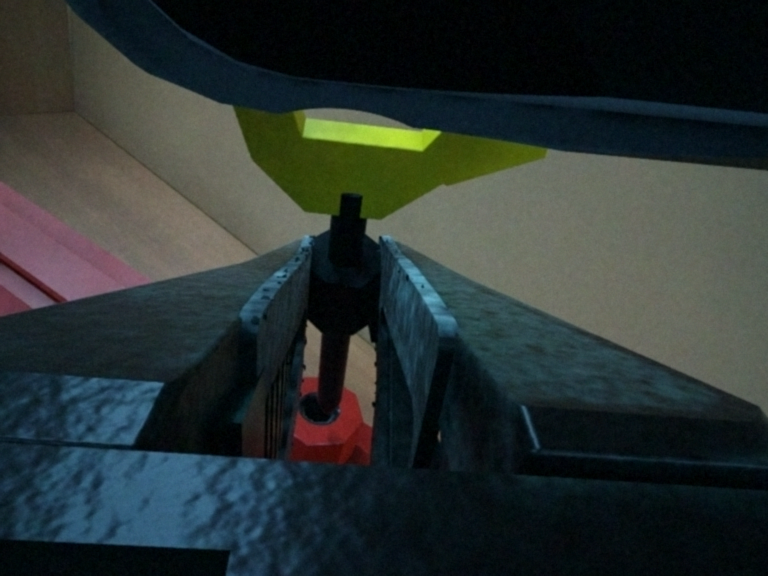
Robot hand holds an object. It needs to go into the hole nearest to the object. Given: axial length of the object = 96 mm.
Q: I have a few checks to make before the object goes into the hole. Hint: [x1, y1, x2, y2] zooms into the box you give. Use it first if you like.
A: [220, 290, 430, 500]
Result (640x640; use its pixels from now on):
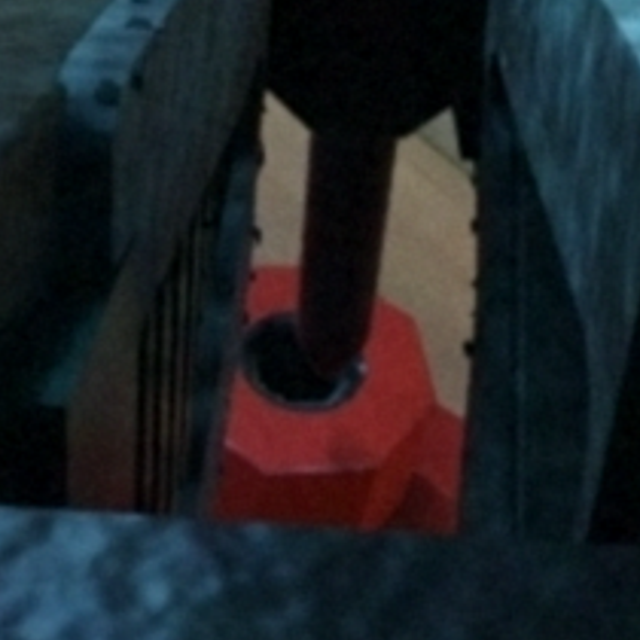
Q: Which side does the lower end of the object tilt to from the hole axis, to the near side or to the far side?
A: far side
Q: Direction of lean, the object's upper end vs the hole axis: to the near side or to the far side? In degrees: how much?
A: near side, 13°
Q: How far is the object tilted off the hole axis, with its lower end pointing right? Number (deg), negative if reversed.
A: 6
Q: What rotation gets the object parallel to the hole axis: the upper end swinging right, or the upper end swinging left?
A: right
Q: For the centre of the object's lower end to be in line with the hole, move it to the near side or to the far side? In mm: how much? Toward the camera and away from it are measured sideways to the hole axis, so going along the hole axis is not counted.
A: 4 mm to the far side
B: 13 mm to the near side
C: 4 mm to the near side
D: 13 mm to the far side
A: A
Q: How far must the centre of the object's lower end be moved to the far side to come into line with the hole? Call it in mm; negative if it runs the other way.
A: 4
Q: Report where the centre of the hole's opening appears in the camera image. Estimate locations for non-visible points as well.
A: (302, 360)
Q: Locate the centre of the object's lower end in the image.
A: (329, 365)
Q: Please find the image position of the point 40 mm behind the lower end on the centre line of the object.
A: (363, 49)
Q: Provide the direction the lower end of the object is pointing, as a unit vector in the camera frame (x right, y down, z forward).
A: [-0.13, 0.66, 0.74]
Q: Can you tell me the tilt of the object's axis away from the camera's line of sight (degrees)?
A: 29°
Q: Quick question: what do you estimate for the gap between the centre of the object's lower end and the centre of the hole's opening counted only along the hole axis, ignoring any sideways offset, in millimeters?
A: 5 mm
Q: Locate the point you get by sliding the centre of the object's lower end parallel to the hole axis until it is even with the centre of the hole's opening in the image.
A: (316, 406)
